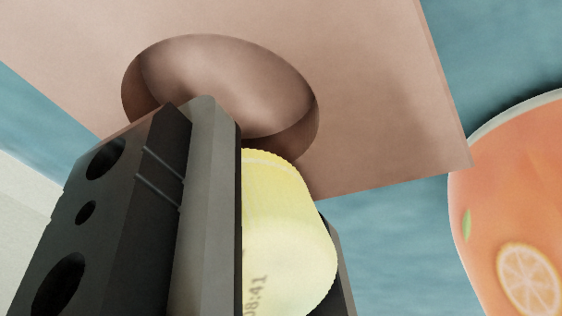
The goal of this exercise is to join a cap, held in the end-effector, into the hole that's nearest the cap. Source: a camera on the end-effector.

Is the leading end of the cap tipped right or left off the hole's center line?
Left
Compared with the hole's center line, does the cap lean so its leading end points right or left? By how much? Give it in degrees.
Left, 17 deg
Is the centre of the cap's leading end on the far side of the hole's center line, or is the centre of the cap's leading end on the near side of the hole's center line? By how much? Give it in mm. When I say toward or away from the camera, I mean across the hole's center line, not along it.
Far side, 14.8 mm
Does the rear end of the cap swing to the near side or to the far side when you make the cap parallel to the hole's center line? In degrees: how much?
Far side, 17 deg
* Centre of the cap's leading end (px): (227, 213)
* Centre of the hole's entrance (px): (219, 117)
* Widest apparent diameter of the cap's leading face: 168 px
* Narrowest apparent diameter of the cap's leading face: 115 px
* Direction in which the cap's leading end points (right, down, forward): [-0.24, -0.53, 0.82]
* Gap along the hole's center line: 9.7 mm
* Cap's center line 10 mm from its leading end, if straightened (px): (218, 266)
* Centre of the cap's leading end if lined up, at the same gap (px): (208, 162)
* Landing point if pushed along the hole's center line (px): (235, 171)
